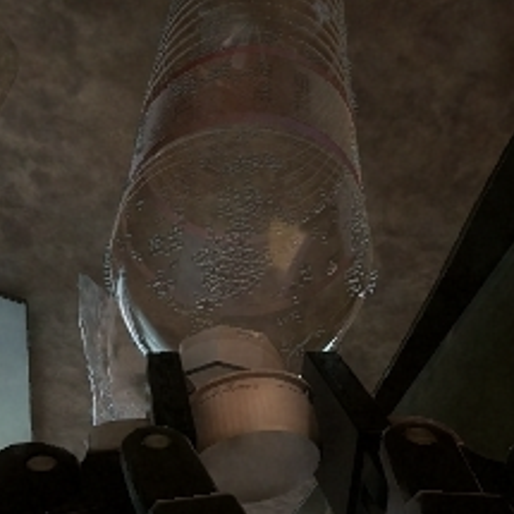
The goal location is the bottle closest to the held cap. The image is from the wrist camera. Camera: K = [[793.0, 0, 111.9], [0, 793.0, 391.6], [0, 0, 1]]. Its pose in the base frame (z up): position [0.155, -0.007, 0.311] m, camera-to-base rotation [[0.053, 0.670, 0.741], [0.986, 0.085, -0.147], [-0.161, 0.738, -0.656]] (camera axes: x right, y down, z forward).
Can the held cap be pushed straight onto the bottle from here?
No. Tilt the held cap's tail end 14.1 deg left and 3.8 deg to the near side, pivoting on its leading end. Shift the held cap 4 mm left and 3 mm to the far side. Then slide it straight on.
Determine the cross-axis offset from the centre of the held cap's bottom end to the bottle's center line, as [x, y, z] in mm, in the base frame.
[2.9, -4.4, 0.0]
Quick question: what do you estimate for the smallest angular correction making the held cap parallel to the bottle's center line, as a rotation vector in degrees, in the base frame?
[14, -4, 0]
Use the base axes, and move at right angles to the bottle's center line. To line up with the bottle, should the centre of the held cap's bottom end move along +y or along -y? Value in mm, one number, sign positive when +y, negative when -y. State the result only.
-4
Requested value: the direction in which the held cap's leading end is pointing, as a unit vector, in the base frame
[-0.06, -0.24, -0.97]
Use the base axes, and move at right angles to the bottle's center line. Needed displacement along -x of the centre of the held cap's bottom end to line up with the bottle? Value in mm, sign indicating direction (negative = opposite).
-3
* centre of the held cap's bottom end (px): [242, 414]
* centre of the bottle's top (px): [223, 401]
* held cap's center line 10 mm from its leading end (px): [252, 453]
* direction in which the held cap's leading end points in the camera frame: [-0.09, -0.78, 0.62]
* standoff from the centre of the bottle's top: 6 mm
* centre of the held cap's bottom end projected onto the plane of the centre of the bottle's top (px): [244, 393]
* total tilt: 14.6 deg
